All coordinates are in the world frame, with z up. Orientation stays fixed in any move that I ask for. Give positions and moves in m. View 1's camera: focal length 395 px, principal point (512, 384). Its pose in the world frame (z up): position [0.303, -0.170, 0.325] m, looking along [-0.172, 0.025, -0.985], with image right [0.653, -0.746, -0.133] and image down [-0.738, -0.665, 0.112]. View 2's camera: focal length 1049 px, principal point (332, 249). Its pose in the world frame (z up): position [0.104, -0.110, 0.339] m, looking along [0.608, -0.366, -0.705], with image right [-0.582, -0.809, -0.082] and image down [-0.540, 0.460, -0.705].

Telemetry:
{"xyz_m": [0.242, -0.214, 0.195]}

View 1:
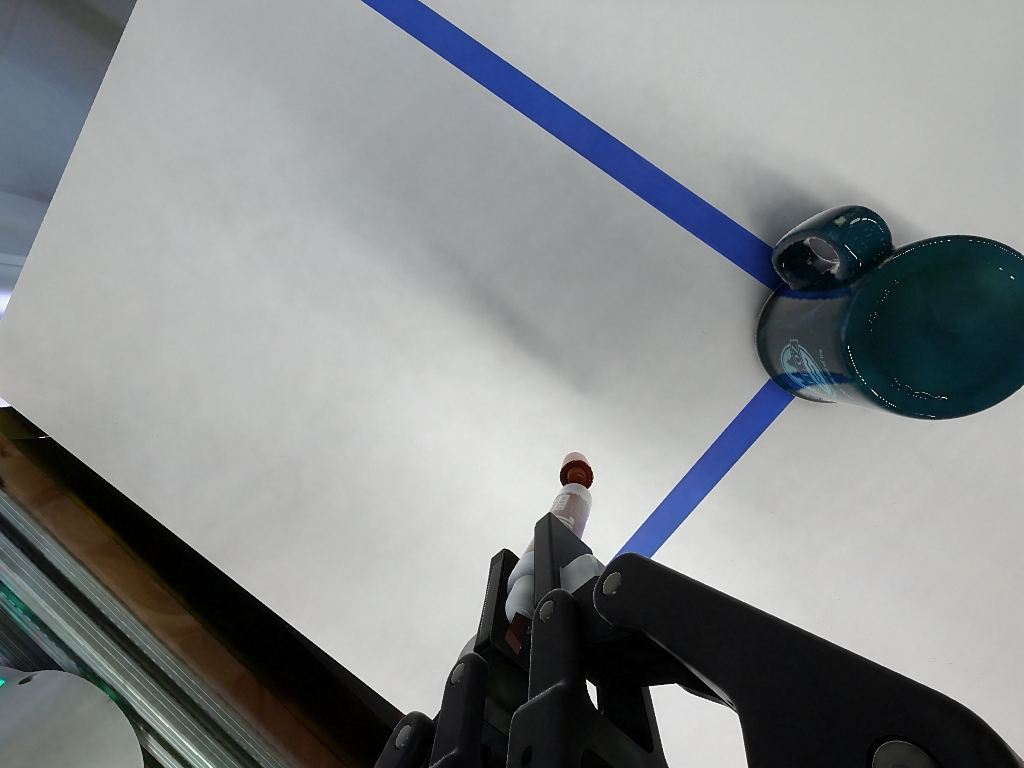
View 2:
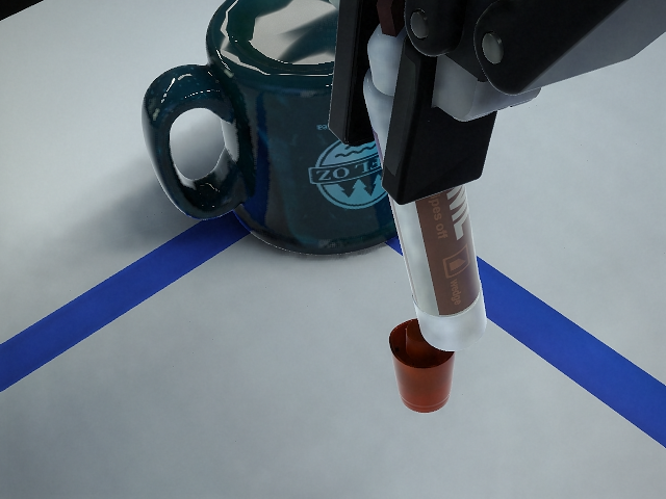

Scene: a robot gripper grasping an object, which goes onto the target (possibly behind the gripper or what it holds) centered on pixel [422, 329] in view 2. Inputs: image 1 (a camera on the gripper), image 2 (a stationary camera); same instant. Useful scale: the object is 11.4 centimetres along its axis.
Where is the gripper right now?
[0.242, -0.214, 0.195]

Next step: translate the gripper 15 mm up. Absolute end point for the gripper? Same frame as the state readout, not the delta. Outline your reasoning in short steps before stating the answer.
Now at [0.242, -0.214, 0.195]
Move by [0.000, 0.000, 0.015]
x: 0.242 + 0.000 = 0.242
y: -0.214 + 0.000 = -0.214
z: 0.195 + 0.015 = 0.210
So: [0.242, -0.214, 0.210]

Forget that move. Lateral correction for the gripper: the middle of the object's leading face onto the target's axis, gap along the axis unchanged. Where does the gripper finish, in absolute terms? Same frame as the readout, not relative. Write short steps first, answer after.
Now at [0.242, -0.214, 0.195]
Move by [0.007, 0.005, 0.000]
x: 0.242 + 0.007 = 0.249
y: -0.214 + 0.005 = -0.209
z: 0.195 + 0.000 = 0.195
So: [0.249, -0.209, 0.195]
